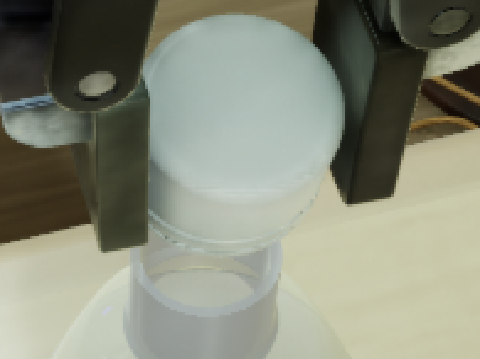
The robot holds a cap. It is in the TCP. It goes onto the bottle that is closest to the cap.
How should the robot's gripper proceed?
Tilt the cap's top 5° left and 15° farther from the camera, pivoting on its lower end. Shift the cap 1.3 mm left and 1.8 mm closer to the camera. Then slide it straight on.

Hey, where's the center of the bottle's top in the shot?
[206, 251]

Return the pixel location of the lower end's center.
[217, 162]

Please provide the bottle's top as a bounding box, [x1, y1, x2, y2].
[129, 191, 282, 316]

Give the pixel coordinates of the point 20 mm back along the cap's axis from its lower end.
[231, 109]

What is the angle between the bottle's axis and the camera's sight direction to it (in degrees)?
34°

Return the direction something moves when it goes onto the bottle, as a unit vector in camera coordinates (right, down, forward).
[0.14, 0.62, 0.78]

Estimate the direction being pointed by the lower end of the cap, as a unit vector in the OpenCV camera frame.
[0.09, 0.39, 0.92]

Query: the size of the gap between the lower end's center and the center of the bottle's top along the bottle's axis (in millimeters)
22.2 mm

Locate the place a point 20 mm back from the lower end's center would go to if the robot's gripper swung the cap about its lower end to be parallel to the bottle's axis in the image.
[221, 78]

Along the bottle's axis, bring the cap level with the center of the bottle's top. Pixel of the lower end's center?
[214, 242]
